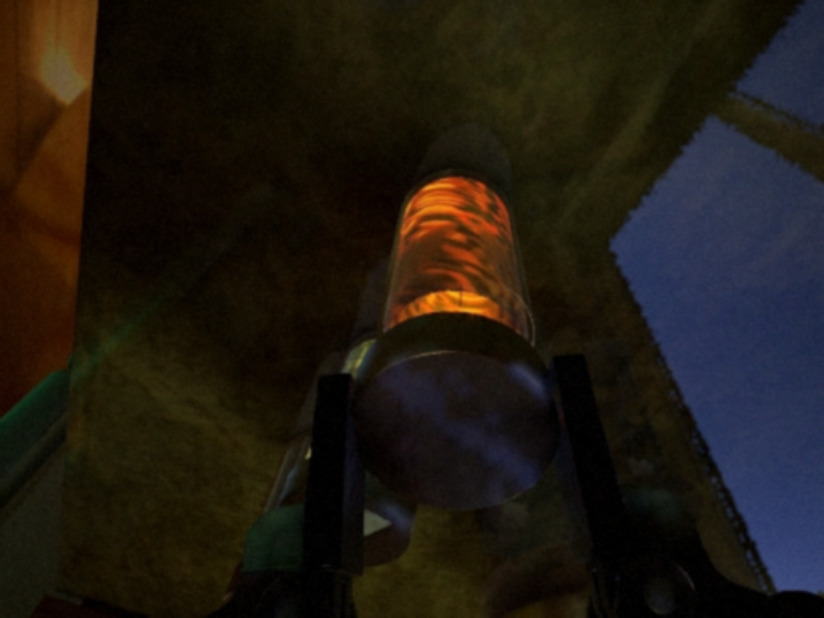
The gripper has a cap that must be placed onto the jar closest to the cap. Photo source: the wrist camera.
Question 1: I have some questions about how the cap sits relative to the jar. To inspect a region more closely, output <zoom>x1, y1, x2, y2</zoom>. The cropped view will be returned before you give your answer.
<zoom>320, 220, 600, 500</zoom>
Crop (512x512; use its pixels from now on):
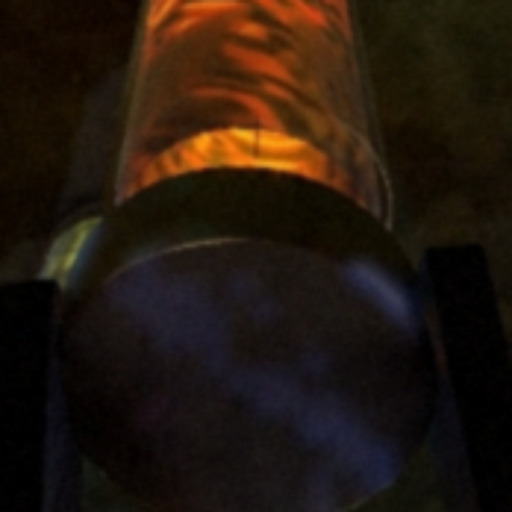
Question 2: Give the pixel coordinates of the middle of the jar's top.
[242, 276]
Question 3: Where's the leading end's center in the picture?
[240, 323]
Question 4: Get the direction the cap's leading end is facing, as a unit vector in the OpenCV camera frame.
[0.09, -0.48, 0.87]
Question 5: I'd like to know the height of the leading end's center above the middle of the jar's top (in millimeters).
8 mm
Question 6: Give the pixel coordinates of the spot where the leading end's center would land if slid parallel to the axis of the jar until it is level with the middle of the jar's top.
[243, 280]
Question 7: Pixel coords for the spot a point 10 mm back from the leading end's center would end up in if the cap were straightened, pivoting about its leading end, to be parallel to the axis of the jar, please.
[236, 382]
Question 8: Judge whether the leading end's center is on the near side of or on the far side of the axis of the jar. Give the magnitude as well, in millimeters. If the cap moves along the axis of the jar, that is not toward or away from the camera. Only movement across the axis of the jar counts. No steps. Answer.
Far side, 1 mm
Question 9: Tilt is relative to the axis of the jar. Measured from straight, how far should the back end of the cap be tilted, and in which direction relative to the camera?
5.3°, away from the camera
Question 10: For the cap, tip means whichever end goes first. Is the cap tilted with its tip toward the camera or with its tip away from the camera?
It's tilted 5.3° with its tip away from the camera.
